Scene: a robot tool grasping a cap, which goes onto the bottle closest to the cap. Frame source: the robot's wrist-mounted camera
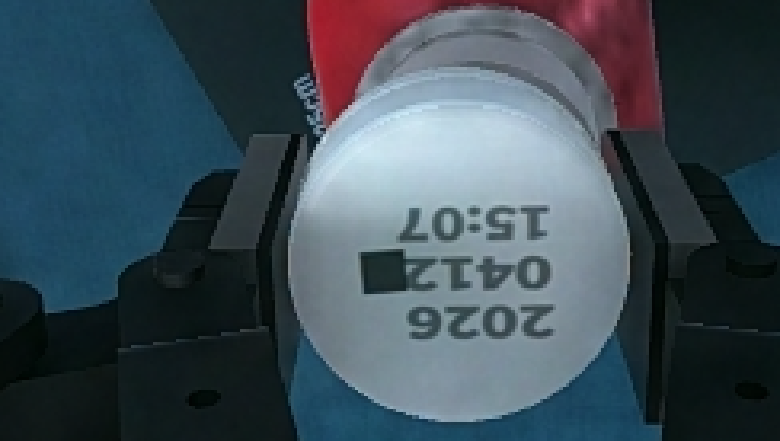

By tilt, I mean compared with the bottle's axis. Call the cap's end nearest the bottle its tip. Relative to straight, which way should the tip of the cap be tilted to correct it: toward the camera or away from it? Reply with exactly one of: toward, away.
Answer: toward
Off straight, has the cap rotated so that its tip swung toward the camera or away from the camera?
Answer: Away from the camera
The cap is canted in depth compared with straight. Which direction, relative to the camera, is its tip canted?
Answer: Away from the camera
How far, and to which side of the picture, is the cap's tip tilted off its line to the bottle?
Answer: 5° to the left
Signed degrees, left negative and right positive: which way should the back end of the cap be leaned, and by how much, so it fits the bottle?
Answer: -5°
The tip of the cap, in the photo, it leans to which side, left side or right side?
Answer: left
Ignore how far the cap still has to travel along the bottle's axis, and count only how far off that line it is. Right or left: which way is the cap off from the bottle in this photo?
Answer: It's off to the left.
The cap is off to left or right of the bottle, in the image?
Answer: Left
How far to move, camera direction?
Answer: 1 mm toward the camera.
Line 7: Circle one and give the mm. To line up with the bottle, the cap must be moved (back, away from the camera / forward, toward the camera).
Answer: Forward, toward the camera, 1 mm
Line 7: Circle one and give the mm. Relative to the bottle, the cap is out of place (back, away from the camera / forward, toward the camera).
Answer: Back, away from the camera, 1 mm
